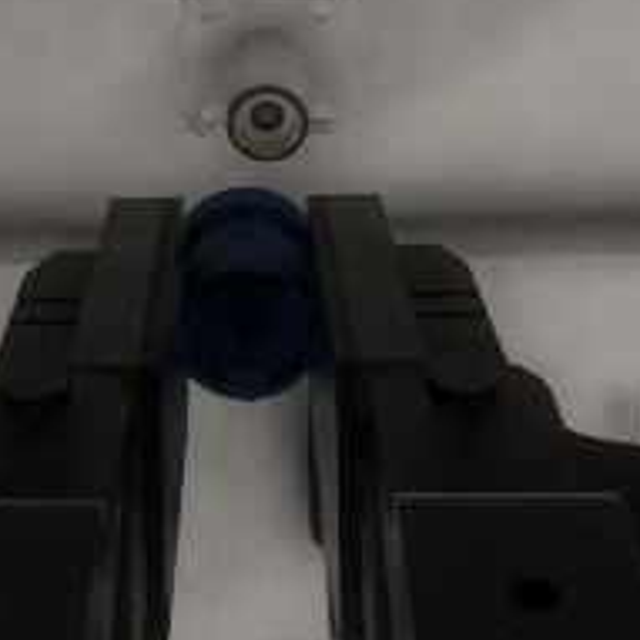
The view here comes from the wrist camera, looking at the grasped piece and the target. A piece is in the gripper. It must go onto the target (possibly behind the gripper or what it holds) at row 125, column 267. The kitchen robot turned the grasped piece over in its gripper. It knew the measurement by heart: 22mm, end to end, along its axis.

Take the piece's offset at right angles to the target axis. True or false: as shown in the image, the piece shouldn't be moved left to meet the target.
True
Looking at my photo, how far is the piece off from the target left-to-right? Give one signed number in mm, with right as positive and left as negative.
-2 mm
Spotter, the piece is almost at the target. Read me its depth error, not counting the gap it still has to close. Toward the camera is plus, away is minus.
-10 mm
